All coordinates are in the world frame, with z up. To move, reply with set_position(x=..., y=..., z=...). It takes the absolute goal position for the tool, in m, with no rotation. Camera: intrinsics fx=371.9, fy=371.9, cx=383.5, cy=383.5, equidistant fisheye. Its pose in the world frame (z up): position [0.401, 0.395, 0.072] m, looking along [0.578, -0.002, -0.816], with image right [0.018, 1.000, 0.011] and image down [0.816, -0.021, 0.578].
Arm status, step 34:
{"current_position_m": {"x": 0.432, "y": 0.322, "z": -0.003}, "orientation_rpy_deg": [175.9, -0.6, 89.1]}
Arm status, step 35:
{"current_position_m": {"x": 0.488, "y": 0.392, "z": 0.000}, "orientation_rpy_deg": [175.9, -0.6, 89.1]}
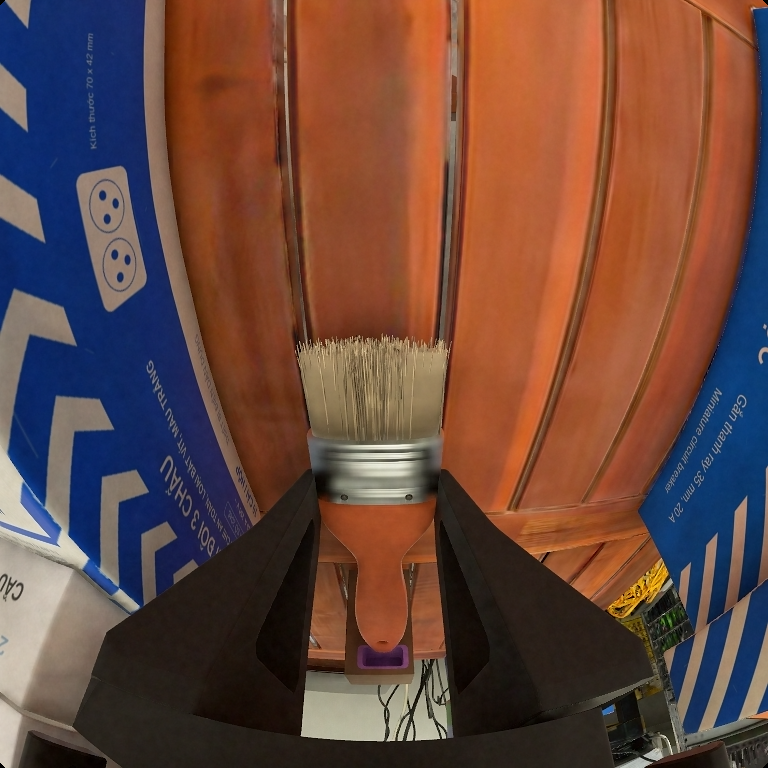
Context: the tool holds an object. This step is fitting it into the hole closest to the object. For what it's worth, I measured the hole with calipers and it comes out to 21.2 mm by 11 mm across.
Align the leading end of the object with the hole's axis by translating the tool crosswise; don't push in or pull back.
set_position(x=0.488, y=0.392, z=0.004)
